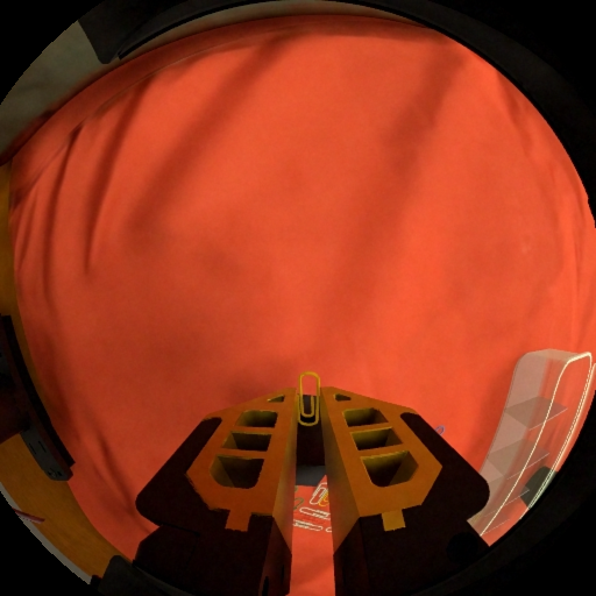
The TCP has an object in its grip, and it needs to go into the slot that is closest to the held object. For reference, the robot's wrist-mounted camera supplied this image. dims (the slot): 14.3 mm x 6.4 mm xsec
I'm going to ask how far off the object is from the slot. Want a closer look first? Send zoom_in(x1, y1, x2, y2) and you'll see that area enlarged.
zoom_in(250, 350, 370, 470)
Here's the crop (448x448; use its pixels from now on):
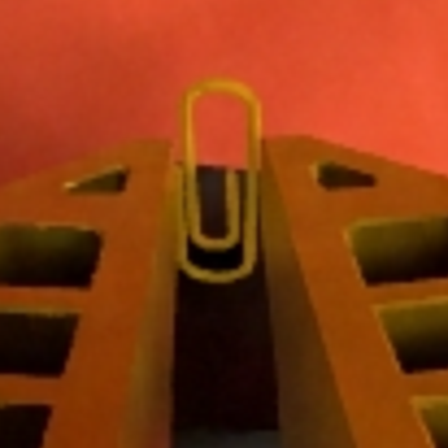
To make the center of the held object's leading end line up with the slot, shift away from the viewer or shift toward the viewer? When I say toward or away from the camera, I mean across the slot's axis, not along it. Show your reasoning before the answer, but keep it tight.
Leading end at [216, 279], slot at [190, 257]
Gap along the axis ≈ 1.9 mm
Pushed straight in, it lands at [213, 288]
Its miss has a component of 22.2 px toward the viewer
Scale that way ≈ 6.55 px/mm
Offset = 22.2 / 6.55 = 3.4 mm
Answer: Away
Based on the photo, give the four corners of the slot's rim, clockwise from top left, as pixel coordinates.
[134, 230], [246, 242], [247, 283], [131, 271]
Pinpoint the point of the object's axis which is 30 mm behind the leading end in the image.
[210, 115]
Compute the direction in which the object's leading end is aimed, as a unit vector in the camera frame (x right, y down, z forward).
[0.05, 0.88, 0.47]
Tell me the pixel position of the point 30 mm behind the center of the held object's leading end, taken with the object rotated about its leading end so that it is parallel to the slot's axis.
[275, 117]
